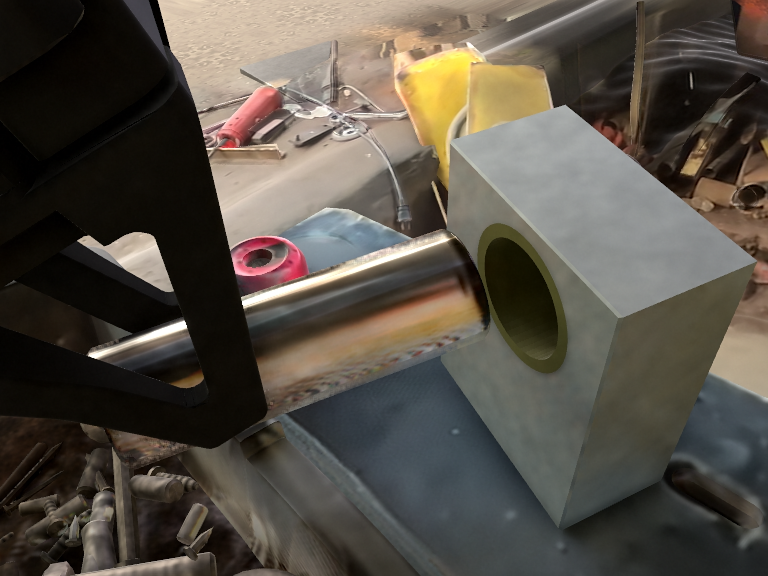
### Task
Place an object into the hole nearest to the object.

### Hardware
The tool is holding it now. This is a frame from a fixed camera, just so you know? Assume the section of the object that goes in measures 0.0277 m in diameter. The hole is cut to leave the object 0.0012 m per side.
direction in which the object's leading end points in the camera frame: [0.92, -0.34, 0.20]
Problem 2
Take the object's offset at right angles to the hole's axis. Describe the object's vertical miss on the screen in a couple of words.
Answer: Too far up
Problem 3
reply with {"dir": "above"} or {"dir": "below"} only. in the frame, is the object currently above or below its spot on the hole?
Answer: {"dir": "above"}
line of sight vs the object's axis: 73 degrees
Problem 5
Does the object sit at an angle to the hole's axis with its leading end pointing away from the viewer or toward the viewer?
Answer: toward
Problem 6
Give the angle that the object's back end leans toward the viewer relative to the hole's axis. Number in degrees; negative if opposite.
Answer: -6
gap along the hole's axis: 9.9 mm
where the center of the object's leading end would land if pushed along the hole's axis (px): (500, 269)
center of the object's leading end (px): (464, 283)
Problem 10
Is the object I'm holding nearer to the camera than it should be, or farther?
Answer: It's farther than it should be.
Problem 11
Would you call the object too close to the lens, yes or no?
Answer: No
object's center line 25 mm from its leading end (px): (363, 320)
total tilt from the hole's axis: 6 degrees
